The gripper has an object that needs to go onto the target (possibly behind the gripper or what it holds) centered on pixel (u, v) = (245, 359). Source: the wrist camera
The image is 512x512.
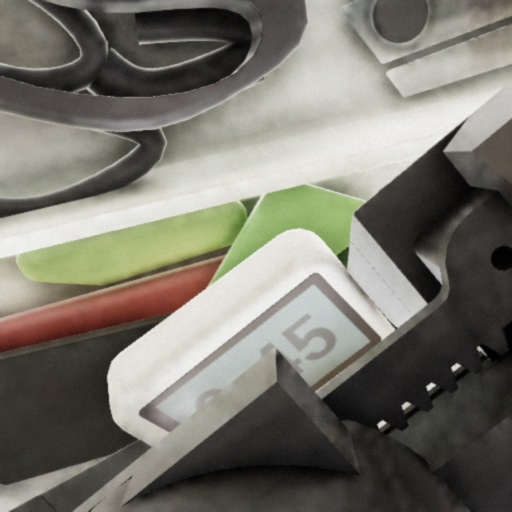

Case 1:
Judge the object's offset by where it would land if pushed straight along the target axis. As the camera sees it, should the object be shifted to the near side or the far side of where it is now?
the far side
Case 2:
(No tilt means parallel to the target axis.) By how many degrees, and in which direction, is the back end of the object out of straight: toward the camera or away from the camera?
14.4°, away from the camera
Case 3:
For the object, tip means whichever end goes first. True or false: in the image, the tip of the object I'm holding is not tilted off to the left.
False
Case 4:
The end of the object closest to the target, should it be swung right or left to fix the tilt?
It should be swung right.
